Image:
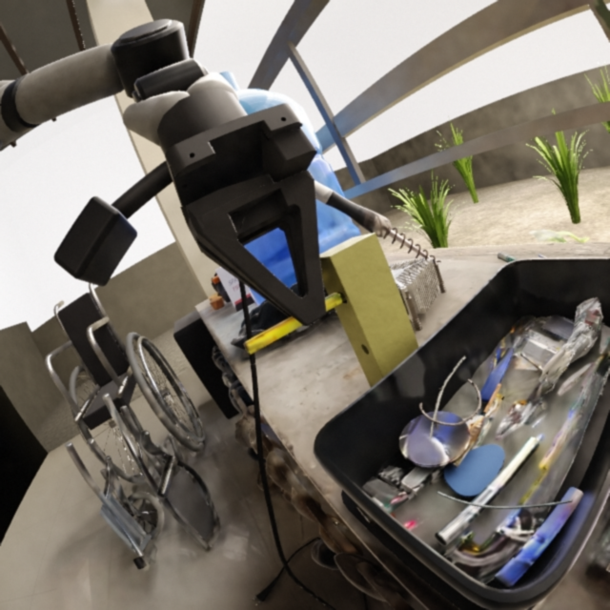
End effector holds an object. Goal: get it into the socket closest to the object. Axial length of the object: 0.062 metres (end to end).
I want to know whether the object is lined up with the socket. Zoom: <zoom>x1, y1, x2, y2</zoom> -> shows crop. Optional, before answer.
<zoom>300, 240, 400, 340</zoom>
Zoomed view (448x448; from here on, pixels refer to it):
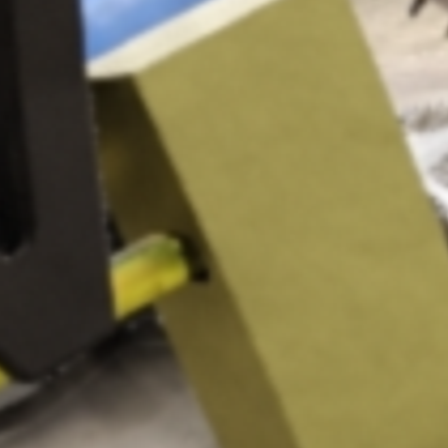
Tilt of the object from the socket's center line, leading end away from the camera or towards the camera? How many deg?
0 deg
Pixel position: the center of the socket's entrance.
[188, 257]
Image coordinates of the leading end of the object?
[175, 253]
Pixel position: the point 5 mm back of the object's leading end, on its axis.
[144, 270]
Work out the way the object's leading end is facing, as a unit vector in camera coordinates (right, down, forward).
[0.85, -0.47, 0.25]
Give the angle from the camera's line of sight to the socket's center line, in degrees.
68 deg
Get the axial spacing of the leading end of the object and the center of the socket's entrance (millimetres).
2.0 mm
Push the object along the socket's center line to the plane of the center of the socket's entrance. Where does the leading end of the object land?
[187, 246]
